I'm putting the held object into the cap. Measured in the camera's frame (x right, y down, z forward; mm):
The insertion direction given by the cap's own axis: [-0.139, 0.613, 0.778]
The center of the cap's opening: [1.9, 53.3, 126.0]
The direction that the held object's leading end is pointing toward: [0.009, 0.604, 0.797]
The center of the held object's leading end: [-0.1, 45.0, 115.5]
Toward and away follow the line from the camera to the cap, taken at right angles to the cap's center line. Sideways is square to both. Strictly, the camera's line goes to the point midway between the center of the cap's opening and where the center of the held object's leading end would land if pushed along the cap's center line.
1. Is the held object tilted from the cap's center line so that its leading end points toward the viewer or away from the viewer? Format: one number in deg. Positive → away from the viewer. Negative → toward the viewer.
5

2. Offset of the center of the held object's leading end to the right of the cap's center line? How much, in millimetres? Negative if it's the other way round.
-3

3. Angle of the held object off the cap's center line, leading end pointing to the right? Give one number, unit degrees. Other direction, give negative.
7
